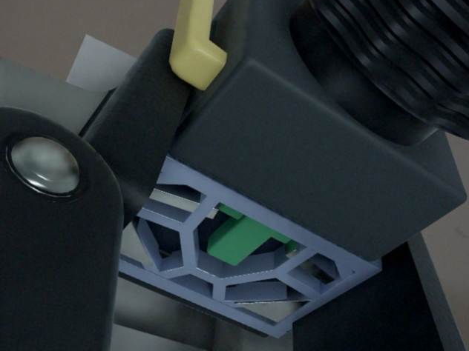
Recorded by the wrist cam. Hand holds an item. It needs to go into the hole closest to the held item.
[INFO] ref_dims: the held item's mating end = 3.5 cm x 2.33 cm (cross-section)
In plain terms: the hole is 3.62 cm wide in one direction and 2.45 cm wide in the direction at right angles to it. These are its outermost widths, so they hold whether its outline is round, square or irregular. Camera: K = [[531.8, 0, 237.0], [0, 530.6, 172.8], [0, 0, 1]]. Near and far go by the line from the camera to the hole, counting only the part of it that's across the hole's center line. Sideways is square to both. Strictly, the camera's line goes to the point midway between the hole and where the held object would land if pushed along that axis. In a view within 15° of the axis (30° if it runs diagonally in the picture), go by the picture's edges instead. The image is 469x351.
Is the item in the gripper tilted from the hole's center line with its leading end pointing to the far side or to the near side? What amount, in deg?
Near side, 9°

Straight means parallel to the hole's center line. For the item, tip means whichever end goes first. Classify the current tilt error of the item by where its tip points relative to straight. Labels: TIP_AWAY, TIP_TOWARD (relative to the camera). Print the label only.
TIP_TOWARD

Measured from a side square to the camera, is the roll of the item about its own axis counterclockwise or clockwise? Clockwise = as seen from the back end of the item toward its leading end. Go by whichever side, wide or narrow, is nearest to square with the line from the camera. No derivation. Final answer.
Counterclockwise

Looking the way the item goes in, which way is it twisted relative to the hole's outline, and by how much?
Clockwise, 3°

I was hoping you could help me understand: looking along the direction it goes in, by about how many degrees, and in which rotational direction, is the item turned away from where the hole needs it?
3° clockwise

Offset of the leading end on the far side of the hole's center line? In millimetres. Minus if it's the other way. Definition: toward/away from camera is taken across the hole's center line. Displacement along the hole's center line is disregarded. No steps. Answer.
-0.4

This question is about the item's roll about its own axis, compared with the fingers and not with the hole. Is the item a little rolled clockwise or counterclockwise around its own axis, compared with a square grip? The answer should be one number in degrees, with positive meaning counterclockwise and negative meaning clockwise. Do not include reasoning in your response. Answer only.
8

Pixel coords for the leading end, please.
(181, 244)

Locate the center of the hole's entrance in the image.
(159, 266)

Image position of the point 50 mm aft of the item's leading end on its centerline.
(417, 17)

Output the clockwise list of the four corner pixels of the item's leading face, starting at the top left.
(100, 151), (268, 236), (265, 341), (61, 255)

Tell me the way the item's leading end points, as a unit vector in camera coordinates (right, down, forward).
[-0.57, 0.57, 0.59]

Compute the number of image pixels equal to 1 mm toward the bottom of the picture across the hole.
5.6

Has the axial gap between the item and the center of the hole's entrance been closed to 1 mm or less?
No

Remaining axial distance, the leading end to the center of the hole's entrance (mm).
9.9 mm

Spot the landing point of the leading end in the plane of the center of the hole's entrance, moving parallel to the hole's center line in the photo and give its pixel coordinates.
(157, 267)
